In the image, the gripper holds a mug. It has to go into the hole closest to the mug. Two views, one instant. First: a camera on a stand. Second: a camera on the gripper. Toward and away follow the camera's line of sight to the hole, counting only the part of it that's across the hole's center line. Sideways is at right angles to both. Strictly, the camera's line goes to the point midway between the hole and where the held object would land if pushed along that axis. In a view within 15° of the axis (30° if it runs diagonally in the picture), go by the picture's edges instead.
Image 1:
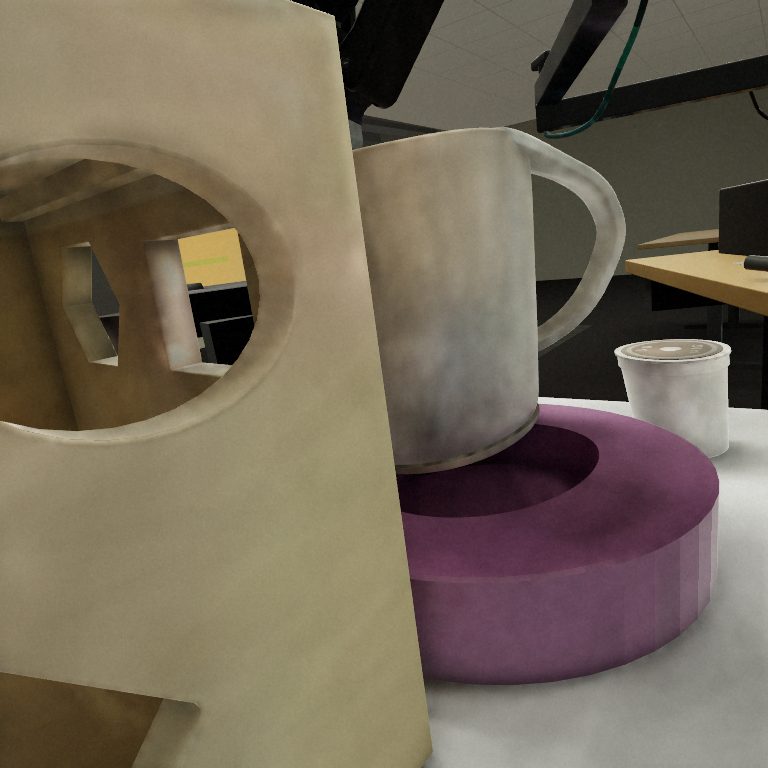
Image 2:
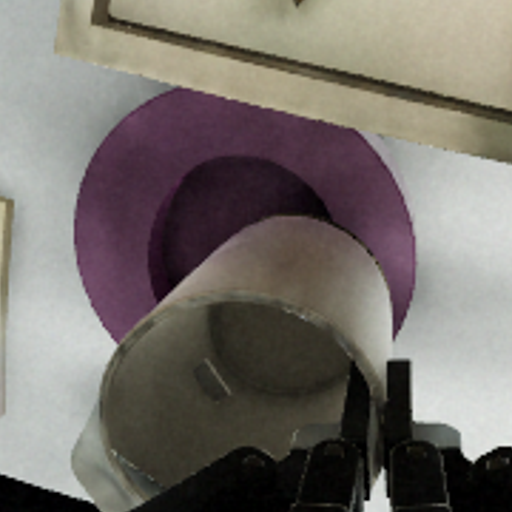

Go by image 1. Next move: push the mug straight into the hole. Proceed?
Not yet. Swing the mug's back end 2° right and 5° away from the camera, pivoting on its leading end. Move the mug 13 mm right and 27 mm toward the camera. Then slide it straight in.
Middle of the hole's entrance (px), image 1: (480, 461)
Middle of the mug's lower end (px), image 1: (441, 425)
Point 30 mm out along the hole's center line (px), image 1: (473, 378)
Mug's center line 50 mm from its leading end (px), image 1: (423, 302)
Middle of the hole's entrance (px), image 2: (235, 258)
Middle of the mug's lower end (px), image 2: (290, 312)
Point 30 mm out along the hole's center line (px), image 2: (216, 286)
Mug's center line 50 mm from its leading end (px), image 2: (265, 357)
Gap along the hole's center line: 6 mm
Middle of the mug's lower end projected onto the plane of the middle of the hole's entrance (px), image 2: (292, 306)
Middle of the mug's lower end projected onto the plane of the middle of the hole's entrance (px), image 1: (442, 438)
